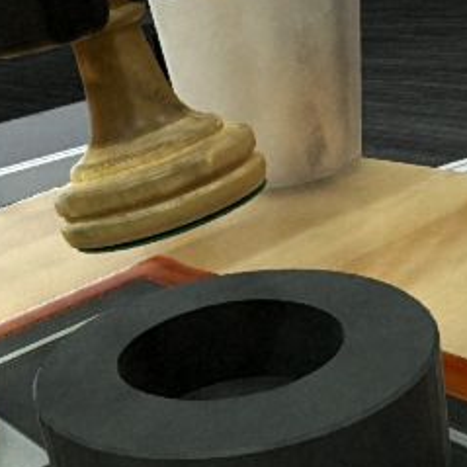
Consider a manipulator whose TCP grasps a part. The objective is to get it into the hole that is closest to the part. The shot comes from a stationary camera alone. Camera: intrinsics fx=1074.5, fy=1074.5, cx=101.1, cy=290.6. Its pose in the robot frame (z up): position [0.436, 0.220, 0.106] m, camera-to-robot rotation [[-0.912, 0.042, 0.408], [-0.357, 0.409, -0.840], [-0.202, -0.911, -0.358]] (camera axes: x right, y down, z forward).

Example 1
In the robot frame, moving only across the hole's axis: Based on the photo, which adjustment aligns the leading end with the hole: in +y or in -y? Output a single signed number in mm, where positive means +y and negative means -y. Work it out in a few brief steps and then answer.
Move right ≈ 5.0 mm, along [-0.94, -0.35, 0.00]
Move away from the camera ≈ 1.9 mm, along [0.35, -0.94, 0.00]
y: 5.0 × -0.35 + 1.9 × -0.94 = -3.5 mm
So: -3.5

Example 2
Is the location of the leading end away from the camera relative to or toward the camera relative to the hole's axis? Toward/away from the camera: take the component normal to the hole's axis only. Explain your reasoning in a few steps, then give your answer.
Leading end at (167,213), hole at (228,346)
Gap along the axis ≈ 22.2 mm
Pushed straight in, it lands at (195,358)
Its miss has a component of 5.8 px toward the camera
Scale that way ≈ 2.98 px/mm
Offset = 5.8 / 2.98 = 1.9 mm
So: toward

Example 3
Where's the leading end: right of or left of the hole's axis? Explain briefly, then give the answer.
Leading end at (167,213), hole at (228,346)
Gap along the axis ≈ 22.2 mm
Pushed straight in, it lands at (195,358)
Its miss has a component of 34.9 px left
Scale that way ≈ 6.97 px/mm
Offset = 34.9 / 6.97 = 5.0 mm
So: left

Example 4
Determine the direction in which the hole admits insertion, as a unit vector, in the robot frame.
[0.00, 0.00, -1.00]

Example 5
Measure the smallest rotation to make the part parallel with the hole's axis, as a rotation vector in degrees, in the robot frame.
[-2, -10, 0]

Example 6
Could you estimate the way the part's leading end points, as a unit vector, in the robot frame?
[-0.17, 0.03, -0.99]

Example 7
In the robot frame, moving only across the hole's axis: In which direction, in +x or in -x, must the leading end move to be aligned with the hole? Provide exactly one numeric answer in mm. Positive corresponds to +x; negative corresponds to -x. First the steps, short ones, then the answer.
Move right ≈ 5.0 mm, along [-0.94, -0.35, 0.00]
Move away from the camera ≈ 1.9 mm, along [0.35, -0.94, 0.00]
x: 5.0 × -0.94 + 1.9 × 0.35 = -4.0 mm
So: -4.0

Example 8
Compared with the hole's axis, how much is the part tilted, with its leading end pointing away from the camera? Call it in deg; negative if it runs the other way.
-5

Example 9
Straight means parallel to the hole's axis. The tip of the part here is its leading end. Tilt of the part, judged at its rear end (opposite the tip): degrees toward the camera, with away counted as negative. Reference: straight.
-5°

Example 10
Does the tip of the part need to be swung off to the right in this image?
No.

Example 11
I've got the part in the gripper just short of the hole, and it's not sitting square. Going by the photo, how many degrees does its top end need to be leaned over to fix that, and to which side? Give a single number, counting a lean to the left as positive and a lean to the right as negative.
-8°

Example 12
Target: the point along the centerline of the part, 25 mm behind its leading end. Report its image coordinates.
(105,36)

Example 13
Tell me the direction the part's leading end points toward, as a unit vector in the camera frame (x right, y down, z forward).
[0.34, 0.90, 0.26]
